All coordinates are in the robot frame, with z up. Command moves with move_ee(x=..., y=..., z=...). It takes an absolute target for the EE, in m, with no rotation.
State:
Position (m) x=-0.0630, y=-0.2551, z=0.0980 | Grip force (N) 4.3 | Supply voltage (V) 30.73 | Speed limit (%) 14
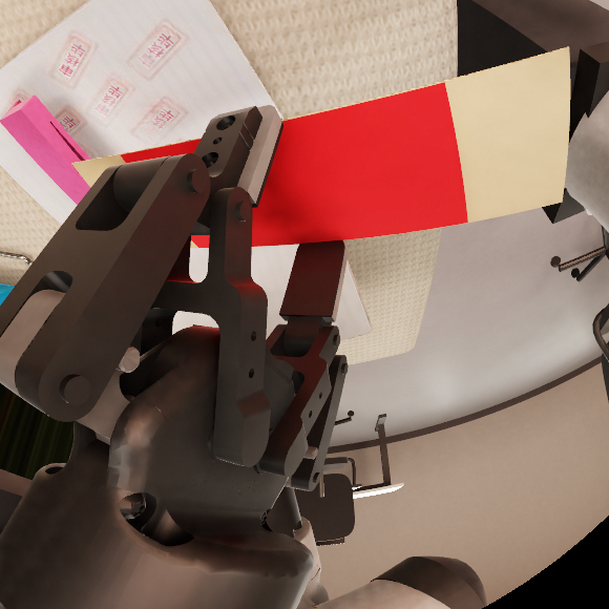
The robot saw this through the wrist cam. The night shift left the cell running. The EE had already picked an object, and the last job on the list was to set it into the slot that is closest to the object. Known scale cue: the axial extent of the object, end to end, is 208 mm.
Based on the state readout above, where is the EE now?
x=-0.0630, y=-0.2551, z=0.0980

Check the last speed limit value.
14%
